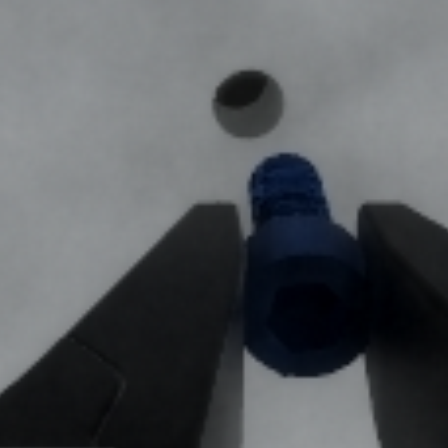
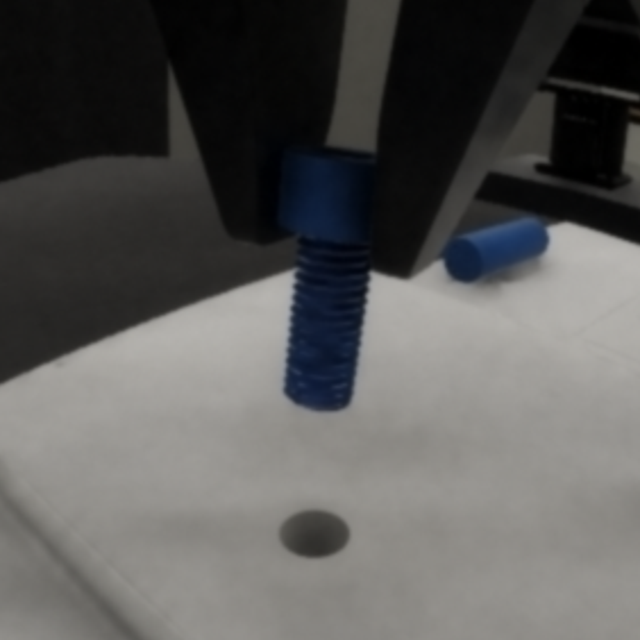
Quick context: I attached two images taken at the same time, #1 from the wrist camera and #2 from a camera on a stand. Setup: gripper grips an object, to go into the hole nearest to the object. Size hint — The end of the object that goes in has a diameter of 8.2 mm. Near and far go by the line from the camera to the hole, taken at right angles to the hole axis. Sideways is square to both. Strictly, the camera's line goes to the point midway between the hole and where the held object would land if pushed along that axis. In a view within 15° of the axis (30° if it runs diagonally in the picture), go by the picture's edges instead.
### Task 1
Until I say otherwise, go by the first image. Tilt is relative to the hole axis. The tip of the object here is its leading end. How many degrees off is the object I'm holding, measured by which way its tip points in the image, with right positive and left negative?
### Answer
6°
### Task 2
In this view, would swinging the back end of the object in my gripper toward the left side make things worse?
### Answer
Yes
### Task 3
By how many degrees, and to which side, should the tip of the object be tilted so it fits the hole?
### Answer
6° to the left
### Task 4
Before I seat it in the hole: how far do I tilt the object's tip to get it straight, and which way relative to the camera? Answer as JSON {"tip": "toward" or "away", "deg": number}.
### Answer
{"tip": "away", "deg": 2}
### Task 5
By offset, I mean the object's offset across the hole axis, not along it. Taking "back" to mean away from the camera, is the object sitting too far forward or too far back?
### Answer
too far back
